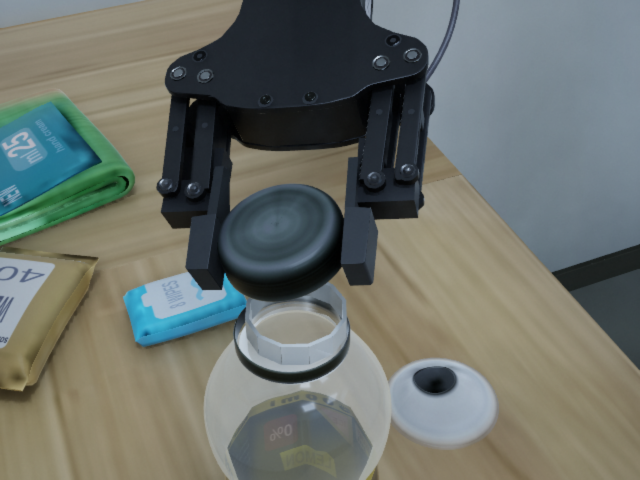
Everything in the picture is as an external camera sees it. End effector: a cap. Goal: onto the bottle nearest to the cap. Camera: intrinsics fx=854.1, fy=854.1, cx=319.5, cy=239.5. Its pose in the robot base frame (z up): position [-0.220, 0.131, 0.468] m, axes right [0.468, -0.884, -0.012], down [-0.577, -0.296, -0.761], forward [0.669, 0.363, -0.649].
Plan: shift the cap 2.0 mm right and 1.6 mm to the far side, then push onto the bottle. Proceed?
Not yet. Tilt the cap's top 13° right and 5° to the far side, pivoting on its leading end. Then make that move, and guide it straight on.

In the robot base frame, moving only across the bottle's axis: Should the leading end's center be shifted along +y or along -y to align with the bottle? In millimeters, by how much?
-y, 0.9 mm

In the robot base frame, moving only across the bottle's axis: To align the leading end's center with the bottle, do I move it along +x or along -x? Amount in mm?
+x, 2.4 mm

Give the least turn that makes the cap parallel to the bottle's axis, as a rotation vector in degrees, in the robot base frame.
[8, 11, 0]

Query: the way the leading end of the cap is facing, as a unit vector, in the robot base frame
[0.19, -0.14, -0.97]

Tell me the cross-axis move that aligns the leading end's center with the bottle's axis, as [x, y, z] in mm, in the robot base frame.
[2.4, -0.9, 0.0]

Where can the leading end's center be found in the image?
[287, 252]

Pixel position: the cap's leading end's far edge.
[283, 207]

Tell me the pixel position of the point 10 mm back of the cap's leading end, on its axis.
[278, 230]

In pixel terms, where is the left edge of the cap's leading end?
[225, 264]

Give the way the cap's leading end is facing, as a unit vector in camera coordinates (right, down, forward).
[0.23, 0.67, 0.71]

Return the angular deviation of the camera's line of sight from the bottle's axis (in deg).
45°

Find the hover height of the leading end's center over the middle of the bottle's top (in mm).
27.8 mm

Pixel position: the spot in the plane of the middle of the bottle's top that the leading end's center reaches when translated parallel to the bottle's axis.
[290, 313]
